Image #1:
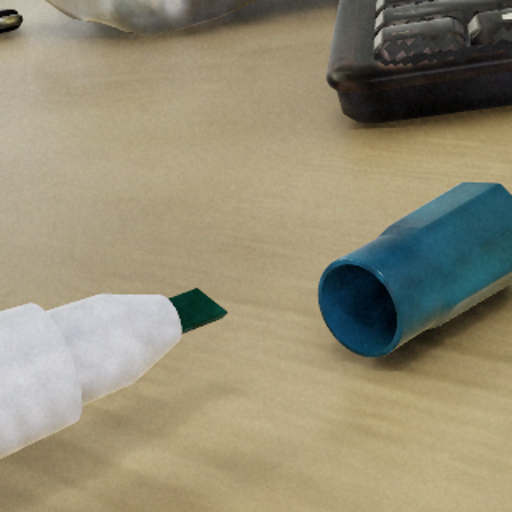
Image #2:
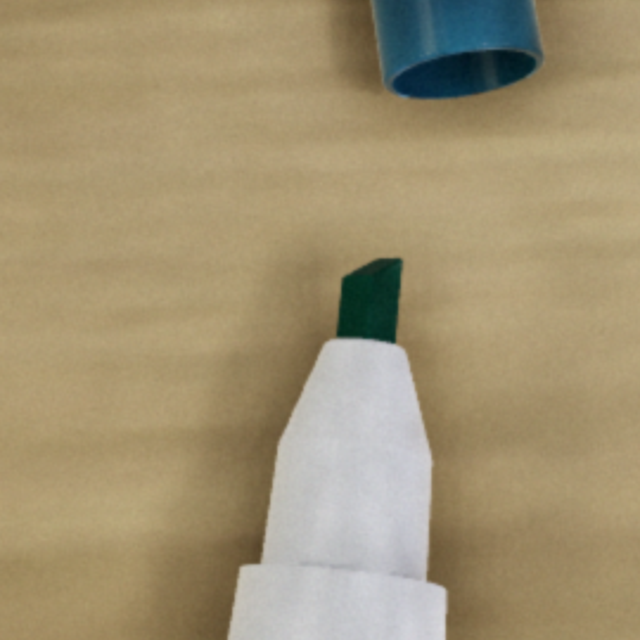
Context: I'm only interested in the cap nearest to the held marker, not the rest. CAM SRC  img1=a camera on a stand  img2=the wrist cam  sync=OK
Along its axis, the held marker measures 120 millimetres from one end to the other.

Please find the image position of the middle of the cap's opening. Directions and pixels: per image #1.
[358, 309]
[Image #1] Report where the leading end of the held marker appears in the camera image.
[220, 306]
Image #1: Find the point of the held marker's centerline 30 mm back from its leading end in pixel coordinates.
[13, 386]
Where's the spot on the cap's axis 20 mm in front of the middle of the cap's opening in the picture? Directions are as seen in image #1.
[261, 366]
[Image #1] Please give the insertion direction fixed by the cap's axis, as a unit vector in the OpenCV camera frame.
[0.66, -0.38, 0.65]
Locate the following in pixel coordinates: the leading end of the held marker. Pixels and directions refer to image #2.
[380, 254]
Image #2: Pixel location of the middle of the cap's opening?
[464, 74]
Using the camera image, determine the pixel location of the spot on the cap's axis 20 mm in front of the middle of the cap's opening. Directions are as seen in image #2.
[503, 304]
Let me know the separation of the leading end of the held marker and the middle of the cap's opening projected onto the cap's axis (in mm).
15.7 mm
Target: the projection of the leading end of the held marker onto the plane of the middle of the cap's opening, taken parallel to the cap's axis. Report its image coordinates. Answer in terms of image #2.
[354, 70]
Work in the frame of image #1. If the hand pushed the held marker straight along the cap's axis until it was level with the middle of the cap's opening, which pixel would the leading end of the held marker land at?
[296, 266]
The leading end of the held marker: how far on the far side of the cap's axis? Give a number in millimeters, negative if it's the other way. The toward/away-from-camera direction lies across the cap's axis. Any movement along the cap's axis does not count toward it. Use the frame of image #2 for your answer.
-6.3
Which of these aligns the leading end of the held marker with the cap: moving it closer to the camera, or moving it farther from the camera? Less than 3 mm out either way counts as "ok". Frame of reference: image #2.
Farther
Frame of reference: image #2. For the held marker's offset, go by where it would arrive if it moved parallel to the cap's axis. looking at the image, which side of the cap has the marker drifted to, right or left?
left
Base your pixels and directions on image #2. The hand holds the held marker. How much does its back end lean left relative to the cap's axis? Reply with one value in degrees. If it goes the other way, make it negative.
+13
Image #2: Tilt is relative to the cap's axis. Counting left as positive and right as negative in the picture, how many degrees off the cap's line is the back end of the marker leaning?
13°
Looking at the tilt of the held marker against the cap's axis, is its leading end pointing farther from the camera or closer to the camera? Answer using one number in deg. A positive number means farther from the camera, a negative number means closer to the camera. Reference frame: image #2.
+2
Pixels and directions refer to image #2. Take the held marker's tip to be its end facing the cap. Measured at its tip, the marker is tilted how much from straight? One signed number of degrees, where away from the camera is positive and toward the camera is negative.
+2°
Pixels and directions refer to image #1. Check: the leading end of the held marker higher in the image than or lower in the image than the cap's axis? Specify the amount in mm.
Higher, 9.3 mm
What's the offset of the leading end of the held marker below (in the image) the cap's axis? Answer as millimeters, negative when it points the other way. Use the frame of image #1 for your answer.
-9.3
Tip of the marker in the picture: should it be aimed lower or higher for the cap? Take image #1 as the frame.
higher
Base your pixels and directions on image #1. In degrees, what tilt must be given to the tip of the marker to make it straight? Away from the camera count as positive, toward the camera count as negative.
+12°
